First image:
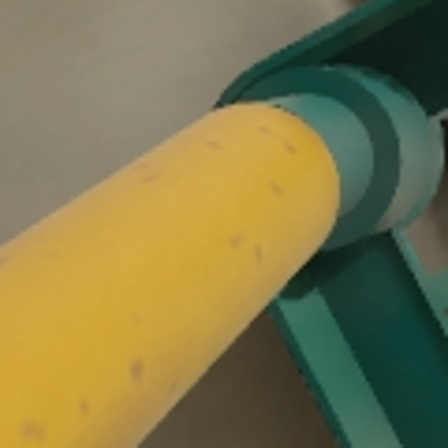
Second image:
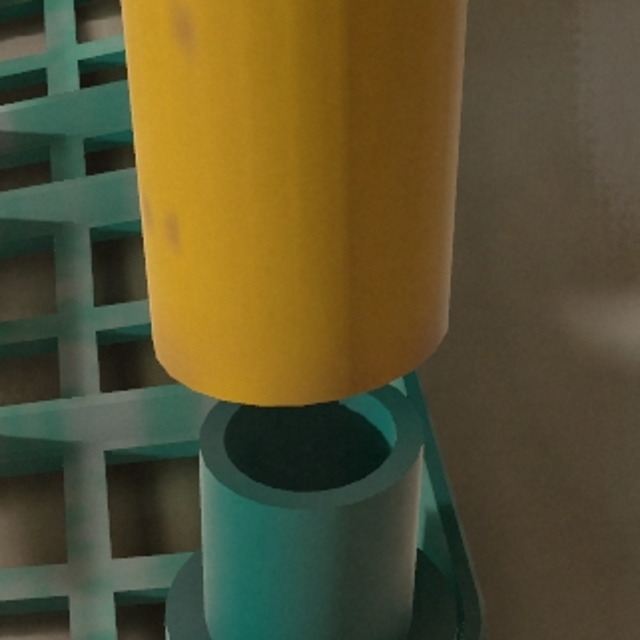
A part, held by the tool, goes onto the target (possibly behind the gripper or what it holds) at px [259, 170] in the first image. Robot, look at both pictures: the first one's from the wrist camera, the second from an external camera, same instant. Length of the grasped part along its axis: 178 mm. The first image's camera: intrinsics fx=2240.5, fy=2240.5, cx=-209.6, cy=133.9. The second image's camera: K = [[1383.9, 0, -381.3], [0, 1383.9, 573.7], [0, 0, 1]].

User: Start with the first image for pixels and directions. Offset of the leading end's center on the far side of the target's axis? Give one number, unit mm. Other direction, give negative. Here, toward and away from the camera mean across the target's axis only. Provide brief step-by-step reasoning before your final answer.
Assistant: The first image: leading end at [251, 189], target at [259, 170]
The second image: leading end at [294, 325], target at [308, 434]
Let g be the gap along the axis, d the offset away from the first image's camera, and s the offset downward in the first image
s ≈ 1.9 mm
In the first image it looks 1.3 mm out along the axis: 0.27 g + 0.96 d - 0.01 s = 1.3
In the second image it looks 8.1 mm out along the axis: 0.7 g - 0.09 d + 0.71 s = 8.1
Solving: g = 9.5 mm, d = -1.3 mm
Answer: -1.3

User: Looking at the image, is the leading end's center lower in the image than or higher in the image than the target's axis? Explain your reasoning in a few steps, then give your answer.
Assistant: Leading end at [251, 189], target at [259, 170]
Gap along the axis ≈ 9.4 mm
Pushed straight on, it lands at [273, 184]
Its miss has a component of 16.7 px down in the image
Scale that way ≈ 8.64 px/mm
Offset = 16.7 / 8.64 = 1.9 mm
Answer: lower

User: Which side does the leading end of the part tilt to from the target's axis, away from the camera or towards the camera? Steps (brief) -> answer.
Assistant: Leading end at [251, 189]
50 mm back along its center line: [137, 285]
If it were straight, that would be at [102, 225]
The difference has a component of 18.3 px towards the camera
At about 10.31 px/mm, that's 18.3 / 10.31 = 1.8 mm
Its tail end leans asin(1.8 / 50) = 2° that way, so its leading end points away from the camera
Answer: away
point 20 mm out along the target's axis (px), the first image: [209, 181]
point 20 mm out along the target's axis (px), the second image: [311, 224]
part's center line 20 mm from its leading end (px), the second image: [289, 67]
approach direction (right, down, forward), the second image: [0.33, 0.64, 0.69]
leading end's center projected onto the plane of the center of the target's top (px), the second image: [294, 416]

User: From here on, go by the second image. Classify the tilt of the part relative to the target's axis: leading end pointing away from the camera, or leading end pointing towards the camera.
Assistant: towards
